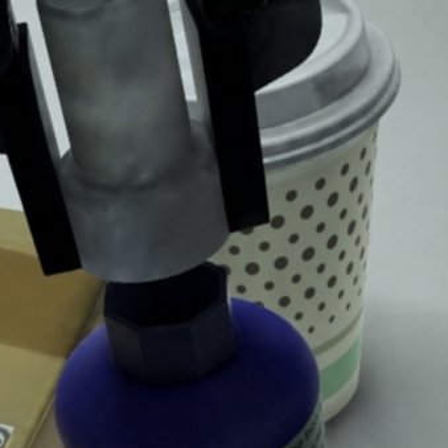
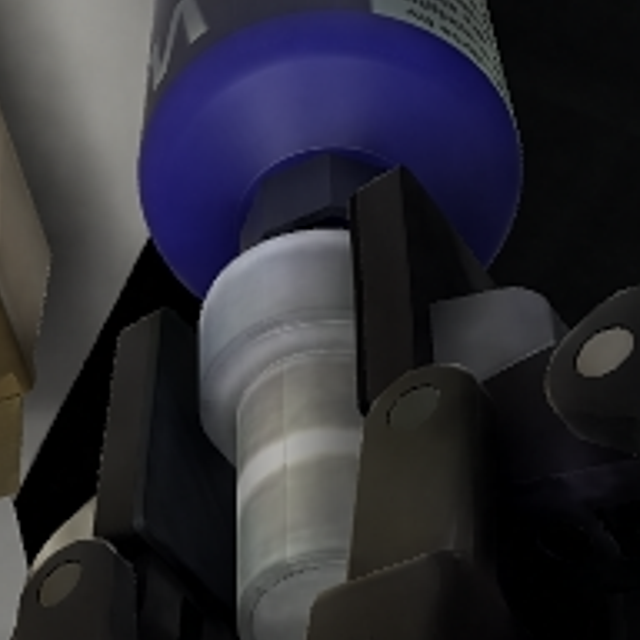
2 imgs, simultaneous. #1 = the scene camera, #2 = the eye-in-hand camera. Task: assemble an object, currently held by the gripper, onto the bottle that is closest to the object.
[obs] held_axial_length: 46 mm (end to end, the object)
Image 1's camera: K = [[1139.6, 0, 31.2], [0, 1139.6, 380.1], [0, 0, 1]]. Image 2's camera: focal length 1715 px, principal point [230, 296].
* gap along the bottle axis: 11.2 mm
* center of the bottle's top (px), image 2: [335, 285]
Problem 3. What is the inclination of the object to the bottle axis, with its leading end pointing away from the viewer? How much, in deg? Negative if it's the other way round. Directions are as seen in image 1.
+1
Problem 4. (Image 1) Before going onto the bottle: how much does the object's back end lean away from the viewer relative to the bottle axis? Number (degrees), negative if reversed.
-1
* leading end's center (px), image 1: [151, 232]
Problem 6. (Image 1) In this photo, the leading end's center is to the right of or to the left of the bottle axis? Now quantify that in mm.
0.3 mm left
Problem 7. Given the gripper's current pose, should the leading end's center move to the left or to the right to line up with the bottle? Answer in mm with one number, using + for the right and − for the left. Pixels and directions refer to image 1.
+0.3
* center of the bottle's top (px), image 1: [164, 291]
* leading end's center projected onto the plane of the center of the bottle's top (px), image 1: [161, 283]
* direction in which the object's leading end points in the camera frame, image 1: [0.24, 0.73, 0.64]
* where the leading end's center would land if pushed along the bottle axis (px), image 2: [321, 272]
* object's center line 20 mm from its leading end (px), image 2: [329, 446]
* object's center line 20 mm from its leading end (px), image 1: [129, 132]
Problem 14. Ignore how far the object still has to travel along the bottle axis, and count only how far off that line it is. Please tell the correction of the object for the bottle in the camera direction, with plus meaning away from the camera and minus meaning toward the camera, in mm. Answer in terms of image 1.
-2.7 mm
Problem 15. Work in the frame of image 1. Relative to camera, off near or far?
Far
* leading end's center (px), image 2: [324, 328]
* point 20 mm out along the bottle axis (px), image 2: [342, 390]
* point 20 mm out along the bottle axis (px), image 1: [145, 196]
